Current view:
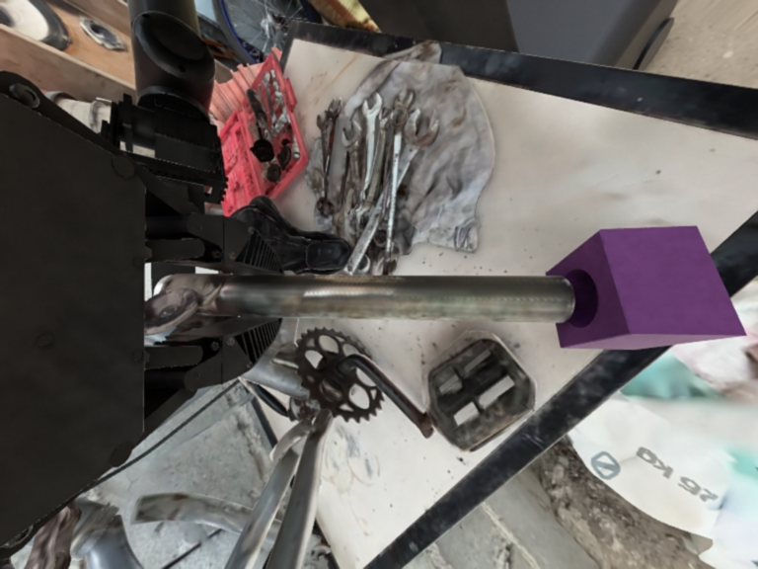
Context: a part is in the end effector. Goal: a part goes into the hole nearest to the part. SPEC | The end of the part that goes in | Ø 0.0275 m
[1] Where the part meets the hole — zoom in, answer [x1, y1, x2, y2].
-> [340, 160, 630, 450]
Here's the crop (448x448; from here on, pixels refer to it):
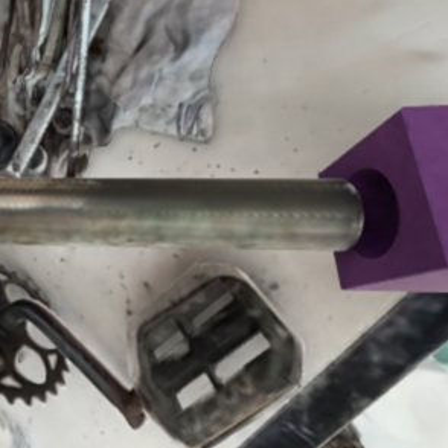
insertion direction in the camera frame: [0.99, -0.01, -0.14]
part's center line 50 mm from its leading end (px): (204, 213)
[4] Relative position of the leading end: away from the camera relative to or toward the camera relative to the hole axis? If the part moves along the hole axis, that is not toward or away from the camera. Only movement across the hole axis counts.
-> away
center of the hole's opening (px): (366, 213)
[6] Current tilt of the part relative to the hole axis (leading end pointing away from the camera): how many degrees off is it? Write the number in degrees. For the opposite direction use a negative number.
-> 2.7
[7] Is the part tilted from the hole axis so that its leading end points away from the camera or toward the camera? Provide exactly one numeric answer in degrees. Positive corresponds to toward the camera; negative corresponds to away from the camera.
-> -2.7
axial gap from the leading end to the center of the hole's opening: 3 mm
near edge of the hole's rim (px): (399, 212)
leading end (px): (339, 214)
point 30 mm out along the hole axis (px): (275, 213)
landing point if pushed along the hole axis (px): (348, 214)
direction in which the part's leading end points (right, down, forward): [1.00, 0.01, -0.09]
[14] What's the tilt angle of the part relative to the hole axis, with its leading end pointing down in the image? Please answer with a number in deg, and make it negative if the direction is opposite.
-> 0.8
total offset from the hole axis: 11 mm
